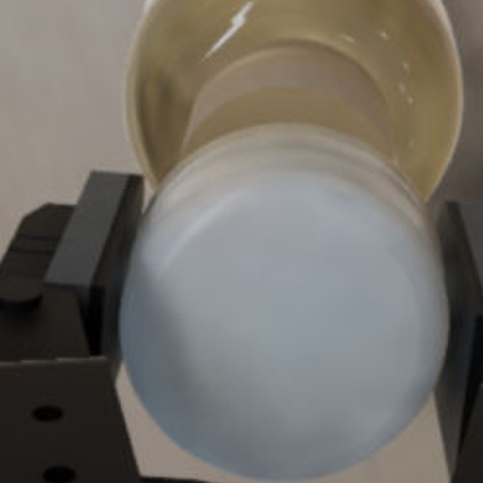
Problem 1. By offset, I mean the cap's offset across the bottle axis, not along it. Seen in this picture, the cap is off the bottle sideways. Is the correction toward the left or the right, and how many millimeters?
Toward the left, 0.9 mm
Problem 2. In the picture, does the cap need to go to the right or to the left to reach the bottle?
It needs to go to the left.
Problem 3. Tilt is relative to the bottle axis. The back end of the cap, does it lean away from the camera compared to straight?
No
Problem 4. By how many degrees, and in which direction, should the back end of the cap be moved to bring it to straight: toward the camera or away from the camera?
5°, away from the camera
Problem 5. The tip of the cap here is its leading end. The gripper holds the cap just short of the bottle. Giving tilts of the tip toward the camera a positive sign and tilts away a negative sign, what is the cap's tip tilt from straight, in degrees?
-5°
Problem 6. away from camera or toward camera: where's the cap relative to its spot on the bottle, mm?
toward camera, 3.2 mm
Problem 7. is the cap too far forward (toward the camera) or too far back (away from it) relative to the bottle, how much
too far forward, 3.2 mm
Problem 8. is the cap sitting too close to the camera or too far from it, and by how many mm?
too close to the camera, 3.2 mm
